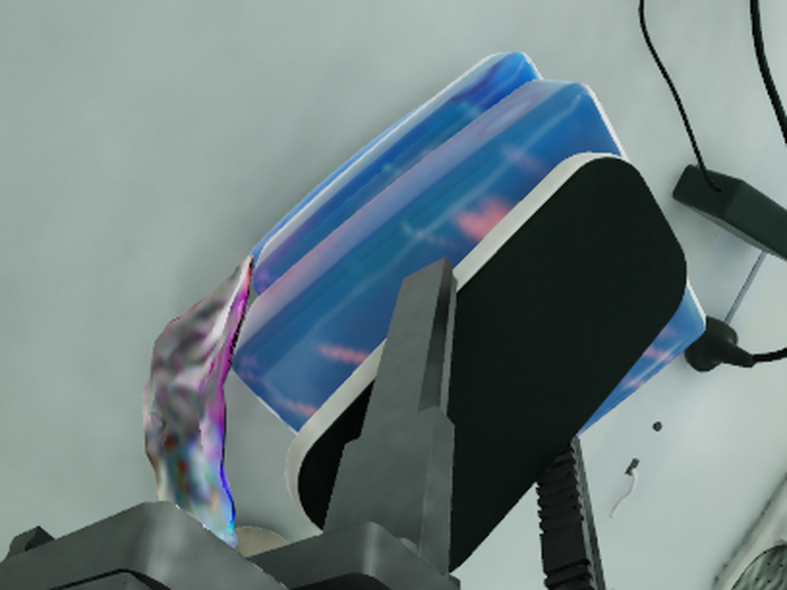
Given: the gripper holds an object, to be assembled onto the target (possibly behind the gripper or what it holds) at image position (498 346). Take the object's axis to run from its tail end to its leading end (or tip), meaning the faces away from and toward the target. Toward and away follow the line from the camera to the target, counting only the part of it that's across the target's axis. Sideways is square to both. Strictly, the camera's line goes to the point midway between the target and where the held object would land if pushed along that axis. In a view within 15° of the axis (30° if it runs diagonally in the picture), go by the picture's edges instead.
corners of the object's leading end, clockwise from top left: (590, 129), (673, 272), (408, 578), (257, 472)
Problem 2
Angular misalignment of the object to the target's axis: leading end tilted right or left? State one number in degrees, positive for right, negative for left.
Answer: -17.8
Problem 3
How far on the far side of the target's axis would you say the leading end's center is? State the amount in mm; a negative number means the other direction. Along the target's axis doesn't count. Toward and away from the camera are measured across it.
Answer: -7.1
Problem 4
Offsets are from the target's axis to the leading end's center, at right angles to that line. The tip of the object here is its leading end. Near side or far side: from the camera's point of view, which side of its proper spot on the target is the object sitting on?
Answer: Near side
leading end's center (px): (495, 361)
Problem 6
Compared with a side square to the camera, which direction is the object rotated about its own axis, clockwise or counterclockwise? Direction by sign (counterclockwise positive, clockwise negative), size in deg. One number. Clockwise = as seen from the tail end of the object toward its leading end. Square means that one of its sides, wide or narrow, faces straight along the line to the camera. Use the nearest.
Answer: -15.6
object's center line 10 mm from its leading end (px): (514, 371)
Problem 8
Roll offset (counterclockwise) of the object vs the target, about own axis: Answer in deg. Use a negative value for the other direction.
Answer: +0.4
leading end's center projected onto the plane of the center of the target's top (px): (479, 332)
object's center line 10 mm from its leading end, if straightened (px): (504, 377)
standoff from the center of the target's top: 20.2 mm
